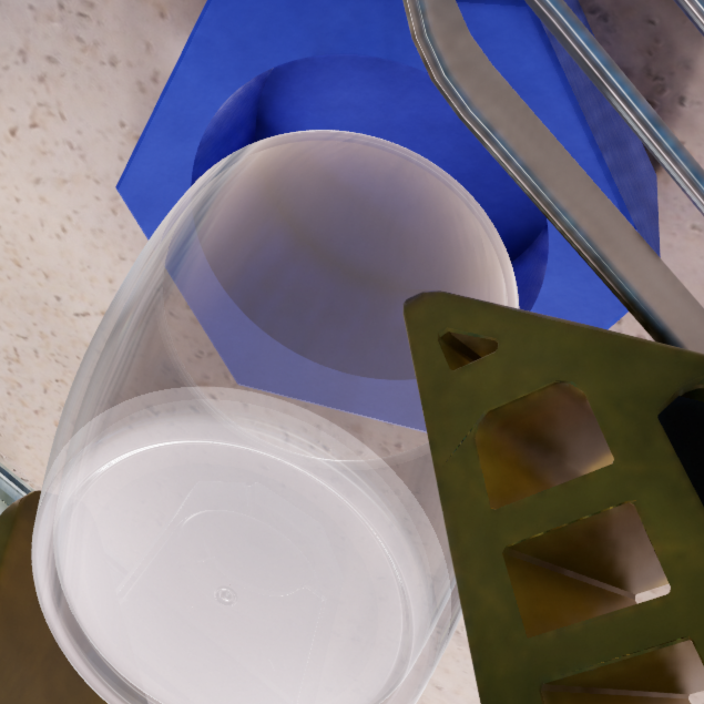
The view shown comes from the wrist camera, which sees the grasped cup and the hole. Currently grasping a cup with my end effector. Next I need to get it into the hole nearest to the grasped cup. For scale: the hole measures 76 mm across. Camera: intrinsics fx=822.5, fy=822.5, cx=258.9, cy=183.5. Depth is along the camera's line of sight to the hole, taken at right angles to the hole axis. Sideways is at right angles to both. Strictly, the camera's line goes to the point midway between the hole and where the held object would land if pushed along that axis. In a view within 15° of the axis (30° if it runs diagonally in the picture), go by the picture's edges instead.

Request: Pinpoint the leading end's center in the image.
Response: (328, 307)
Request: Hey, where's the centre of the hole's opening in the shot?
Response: (355, 230)
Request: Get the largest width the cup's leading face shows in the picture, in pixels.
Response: 368
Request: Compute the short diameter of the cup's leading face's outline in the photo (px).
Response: 330
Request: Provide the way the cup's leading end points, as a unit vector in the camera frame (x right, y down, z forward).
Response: [0.23, -0.27, 0.94]
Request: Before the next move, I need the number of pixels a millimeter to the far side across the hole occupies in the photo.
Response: 4.0
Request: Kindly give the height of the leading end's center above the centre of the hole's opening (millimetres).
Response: 12.5
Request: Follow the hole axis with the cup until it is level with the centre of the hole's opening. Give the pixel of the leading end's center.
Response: (345, 275)
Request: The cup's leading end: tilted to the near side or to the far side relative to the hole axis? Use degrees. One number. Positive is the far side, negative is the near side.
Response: 13.8
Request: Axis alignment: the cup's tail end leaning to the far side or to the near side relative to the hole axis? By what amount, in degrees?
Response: 13.8 deg to the near side
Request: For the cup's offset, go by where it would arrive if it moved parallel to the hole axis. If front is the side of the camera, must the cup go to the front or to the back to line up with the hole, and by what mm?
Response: To the front, 11.2 mm.
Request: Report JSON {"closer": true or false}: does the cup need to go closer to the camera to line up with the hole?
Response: {"closer": true}
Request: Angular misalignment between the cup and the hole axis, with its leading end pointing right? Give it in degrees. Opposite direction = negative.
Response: -3.9
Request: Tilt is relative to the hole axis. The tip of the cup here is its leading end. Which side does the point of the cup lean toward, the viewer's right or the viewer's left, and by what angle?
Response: The viewer's left, 3.9°
